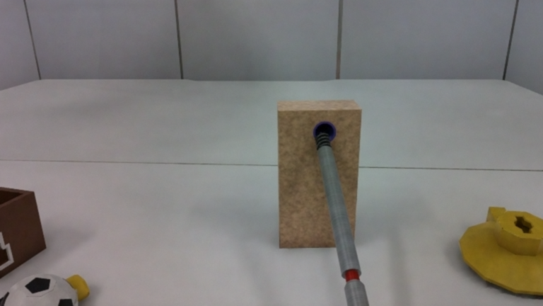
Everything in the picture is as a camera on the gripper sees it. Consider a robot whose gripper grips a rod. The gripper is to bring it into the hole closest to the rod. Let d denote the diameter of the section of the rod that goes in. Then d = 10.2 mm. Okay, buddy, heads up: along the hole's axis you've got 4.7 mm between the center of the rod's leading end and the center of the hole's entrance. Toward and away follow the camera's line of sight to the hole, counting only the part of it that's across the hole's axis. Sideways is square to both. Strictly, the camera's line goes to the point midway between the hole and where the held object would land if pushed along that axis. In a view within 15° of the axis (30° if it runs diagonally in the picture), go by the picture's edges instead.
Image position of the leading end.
(321, 135)
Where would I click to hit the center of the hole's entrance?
(324, 132)
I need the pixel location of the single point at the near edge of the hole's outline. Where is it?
(321, 124)
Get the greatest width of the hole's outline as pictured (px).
19 px
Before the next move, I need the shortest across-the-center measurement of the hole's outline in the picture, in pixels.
18 px
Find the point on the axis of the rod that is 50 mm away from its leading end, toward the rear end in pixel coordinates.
(332, 186)
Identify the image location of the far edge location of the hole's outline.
(328, 140)
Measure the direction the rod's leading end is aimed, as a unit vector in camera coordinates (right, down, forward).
[-0.05, -0.66, 0.75]
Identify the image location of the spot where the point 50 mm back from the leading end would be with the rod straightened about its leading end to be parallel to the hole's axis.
(331, 159)
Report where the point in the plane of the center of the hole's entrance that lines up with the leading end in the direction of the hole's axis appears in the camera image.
(320, 133)
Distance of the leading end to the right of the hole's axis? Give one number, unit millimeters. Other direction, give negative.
-3
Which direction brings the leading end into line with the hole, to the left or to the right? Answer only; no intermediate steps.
right
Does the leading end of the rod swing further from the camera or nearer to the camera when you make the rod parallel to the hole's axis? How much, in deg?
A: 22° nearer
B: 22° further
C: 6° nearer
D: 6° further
B
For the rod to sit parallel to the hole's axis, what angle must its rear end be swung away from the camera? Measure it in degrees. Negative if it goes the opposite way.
-22
